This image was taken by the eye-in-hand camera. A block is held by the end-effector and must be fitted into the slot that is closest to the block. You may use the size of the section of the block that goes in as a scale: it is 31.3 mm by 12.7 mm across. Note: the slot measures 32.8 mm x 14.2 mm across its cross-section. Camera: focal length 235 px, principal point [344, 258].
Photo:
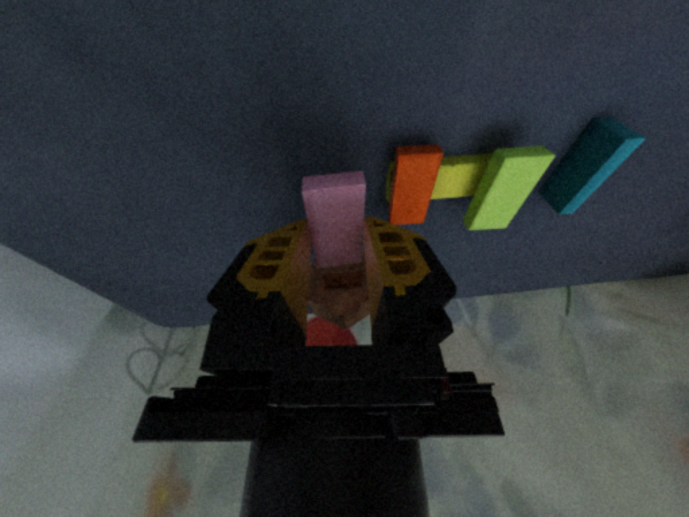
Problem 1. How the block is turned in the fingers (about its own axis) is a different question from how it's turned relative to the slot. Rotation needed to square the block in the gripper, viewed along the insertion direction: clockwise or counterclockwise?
Clockwise
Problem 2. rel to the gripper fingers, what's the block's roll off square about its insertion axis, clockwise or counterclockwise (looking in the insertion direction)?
counterclockwise
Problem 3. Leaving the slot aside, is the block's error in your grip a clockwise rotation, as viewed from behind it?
No
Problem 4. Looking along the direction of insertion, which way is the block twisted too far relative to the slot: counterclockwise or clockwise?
counterclockwise
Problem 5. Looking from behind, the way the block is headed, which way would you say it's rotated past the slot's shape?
Counterclockwise.
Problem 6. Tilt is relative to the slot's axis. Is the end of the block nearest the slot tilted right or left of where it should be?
left
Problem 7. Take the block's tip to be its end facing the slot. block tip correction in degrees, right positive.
2
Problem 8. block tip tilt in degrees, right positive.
-2
